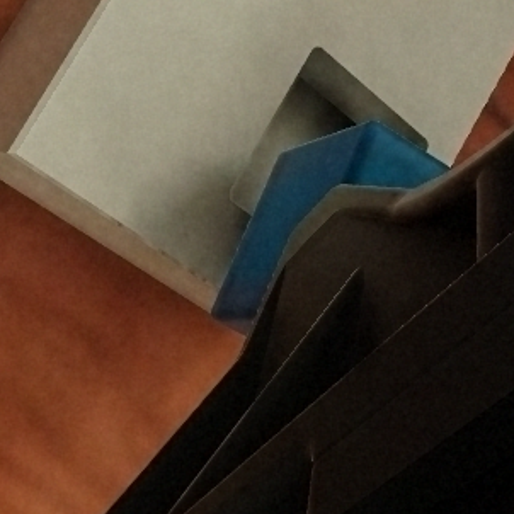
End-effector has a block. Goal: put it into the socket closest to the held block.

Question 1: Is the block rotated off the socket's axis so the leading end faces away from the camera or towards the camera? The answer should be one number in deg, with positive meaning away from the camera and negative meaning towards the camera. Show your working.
Leading end at (318, 273)
10 mm back along its center line: (347, 270)
If it were straight, that would be at (352, 283)
The difference has a component of 5.8 px towards the camera
At about 5.07 px/mm, that's 5.8 / 5.07 = 1.1 mm
Its tail end leans asin(1.1 / 10) = 6° that way, so its leading end points away from the camera
So: 6

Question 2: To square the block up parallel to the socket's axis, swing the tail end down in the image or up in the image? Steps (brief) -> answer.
Leading end at (318, 273)
10 mm back along its center line: (347, 270)
If it were straight, that would be at (352, 283)
The difference has a component of 11.8 px up in the image
At about 6.23 px/mm, that's 11.8 / 6.23 = 1.9 mm
Its tail end leans asin(1.9 / 10) = 11° that way, so its leading end points down in the image
So: down

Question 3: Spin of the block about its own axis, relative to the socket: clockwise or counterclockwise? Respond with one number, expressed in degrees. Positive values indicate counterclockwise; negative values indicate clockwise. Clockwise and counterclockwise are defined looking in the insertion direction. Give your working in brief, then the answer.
Across its leading end, its midline runs from (284, 357) to (351, 192)
Matched to the socket, that would run from (279, 355) to (356, 195)
So it's rolled about 4° counterclockwise
So: 4

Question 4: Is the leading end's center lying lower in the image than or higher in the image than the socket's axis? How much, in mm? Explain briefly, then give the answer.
Leading end at (318, 273), socket at (333, 168)
Gap along the axis ≈ 12.9 mm
Pushed straight in, it lands at (279, 263)
Its miss has a component of 103.0 px down in the image
Scale that way ≈ 5.6 px/mm
Offset = 103.0 / 5.6 = 18.4 mm
So: lower, 18.4 mm

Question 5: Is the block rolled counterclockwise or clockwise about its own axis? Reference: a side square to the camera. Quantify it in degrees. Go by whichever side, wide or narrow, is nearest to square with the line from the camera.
clockwise, 32°

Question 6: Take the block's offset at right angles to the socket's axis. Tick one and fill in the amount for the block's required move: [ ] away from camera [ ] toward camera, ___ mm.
Away from camera, 7.6 mm
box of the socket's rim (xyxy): [225, 42, 431, 287]
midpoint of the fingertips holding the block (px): (411, 260)
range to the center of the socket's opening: 20.2 cm
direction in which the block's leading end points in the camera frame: [-0.45, 0.03, 0.89]
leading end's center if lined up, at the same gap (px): (375, 174)
